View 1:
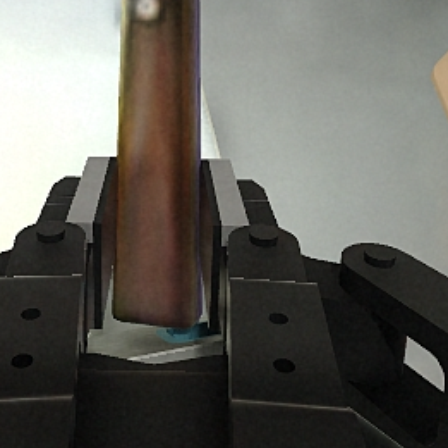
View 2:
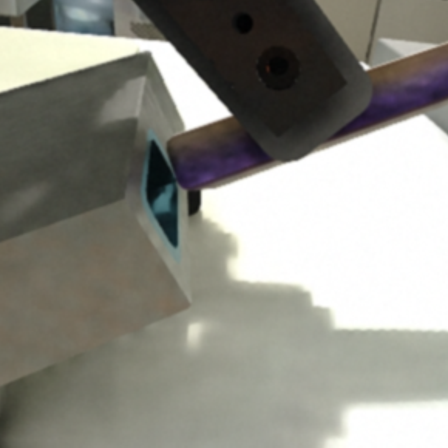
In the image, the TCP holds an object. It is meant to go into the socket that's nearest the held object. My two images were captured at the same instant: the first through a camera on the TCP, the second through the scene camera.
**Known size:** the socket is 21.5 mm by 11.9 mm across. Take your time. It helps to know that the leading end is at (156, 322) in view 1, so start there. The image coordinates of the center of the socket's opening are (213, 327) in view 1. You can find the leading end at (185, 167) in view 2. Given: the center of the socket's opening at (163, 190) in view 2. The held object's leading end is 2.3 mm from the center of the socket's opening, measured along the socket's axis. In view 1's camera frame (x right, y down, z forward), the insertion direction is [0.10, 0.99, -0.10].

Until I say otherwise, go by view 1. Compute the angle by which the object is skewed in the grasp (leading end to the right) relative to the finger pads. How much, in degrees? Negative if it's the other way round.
0

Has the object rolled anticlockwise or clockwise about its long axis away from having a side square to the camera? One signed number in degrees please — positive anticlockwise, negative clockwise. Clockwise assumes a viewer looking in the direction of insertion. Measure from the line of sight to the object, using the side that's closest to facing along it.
-20

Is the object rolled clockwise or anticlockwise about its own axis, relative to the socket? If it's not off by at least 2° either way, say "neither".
clockwise

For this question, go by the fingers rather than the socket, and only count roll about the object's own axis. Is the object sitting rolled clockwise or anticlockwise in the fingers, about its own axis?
clockwise

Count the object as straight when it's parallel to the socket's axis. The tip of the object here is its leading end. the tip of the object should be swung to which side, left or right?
right

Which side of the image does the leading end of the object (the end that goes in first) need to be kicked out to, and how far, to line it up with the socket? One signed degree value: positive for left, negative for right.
-6°

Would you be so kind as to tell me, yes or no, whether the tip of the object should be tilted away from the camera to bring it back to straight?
No

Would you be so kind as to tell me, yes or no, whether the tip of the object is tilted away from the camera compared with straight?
Yes

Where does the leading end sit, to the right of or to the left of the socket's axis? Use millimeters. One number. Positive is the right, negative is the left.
-13.3

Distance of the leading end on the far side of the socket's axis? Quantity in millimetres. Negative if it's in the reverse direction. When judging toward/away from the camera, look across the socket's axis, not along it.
+0.2
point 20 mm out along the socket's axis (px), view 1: (205, 241)
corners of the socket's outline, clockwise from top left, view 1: (163, 329), (244, 314), (265, 325), (179, 341)
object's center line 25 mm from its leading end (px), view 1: (158, 215)
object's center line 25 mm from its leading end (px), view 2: (302, 126)
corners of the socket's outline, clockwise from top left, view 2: (151, 133), (177, 182), (177, 255), (144, 200)
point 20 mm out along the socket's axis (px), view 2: (274, 151)
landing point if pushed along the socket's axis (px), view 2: (174, 171)
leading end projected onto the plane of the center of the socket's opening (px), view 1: (157, 332)

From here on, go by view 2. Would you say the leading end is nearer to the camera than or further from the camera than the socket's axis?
further

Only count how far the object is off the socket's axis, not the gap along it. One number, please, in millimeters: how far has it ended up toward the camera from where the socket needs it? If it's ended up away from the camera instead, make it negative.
-13.0 mm
